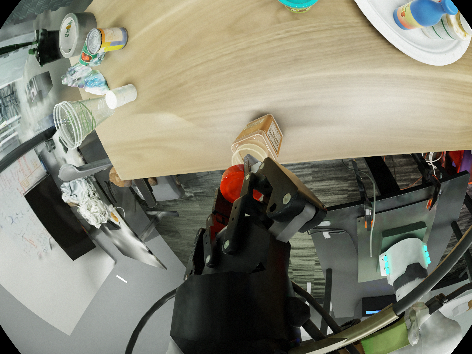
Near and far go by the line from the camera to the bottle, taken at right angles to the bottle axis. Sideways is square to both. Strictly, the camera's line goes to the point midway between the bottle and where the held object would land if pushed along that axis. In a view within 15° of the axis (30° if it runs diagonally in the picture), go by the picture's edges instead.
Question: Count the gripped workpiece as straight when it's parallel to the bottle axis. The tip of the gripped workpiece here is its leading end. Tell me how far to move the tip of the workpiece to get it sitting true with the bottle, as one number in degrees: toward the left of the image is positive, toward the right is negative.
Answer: -13°

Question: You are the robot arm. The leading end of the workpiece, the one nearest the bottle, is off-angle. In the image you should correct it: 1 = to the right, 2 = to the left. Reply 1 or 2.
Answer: 1

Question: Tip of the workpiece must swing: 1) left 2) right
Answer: 2

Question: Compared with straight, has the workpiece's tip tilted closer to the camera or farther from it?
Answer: Farther from the camera.

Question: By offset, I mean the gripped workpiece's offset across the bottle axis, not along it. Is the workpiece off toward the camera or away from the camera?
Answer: away from the camera
